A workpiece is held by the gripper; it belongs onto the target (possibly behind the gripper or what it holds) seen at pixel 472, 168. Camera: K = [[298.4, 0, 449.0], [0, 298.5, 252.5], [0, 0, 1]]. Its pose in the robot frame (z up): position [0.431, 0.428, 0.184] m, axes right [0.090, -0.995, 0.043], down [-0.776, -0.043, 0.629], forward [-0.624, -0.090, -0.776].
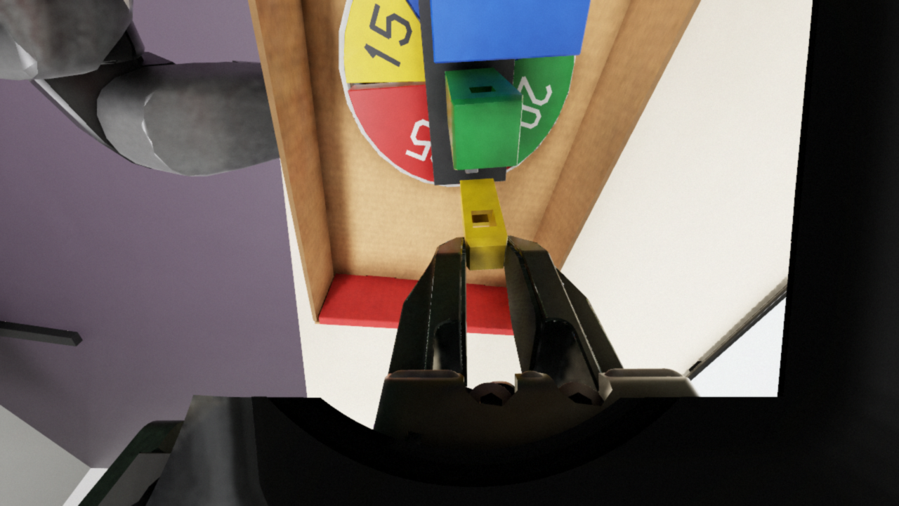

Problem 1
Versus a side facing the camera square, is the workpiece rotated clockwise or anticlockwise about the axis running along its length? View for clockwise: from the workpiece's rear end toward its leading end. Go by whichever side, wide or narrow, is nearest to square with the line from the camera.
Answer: clockwise

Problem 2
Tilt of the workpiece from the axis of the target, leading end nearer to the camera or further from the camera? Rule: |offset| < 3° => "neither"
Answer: nearer

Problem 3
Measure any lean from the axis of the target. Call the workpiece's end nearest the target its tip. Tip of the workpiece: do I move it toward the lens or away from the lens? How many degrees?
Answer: Away from the lens, 6°

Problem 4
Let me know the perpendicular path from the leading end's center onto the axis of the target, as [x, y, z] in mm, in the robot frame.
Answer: [0.4, -0.7, 0.0]

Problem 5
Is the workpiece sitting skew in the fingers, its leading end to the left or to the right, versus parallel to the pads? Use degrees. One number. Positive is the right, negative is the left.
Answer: -3

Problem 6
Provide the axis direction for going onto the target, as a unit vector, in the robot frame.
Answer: [0.00, 0.00, -1.00]

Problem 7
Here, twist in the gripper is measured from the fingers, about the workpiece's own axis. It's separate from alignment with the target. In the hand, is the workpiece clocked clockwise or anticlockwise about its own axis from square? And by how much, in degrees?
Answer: 0°

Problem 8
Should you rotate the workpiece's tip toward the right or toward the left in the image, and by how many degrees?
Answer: Toward the left, 2°

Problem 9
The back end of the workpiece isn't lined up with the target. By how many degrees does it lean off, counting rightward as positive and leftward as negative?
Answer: -2°
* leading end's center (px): [476, 193]
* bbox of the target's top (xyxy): [466, 162, 478, 174]
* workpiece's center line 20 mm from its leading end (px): [481, 223]
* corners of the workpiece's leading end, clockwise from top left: [459, 180], [493, 177], [491, 205], [460, 207]
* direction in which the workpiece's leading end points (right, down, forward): [-0.03, -0.72, 0.70]
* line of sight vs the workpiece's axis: 35°
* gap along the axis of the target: 25 mm
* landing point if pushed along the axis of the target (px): [470, 168]
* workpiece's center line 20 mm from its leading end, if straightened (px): [482, 217]
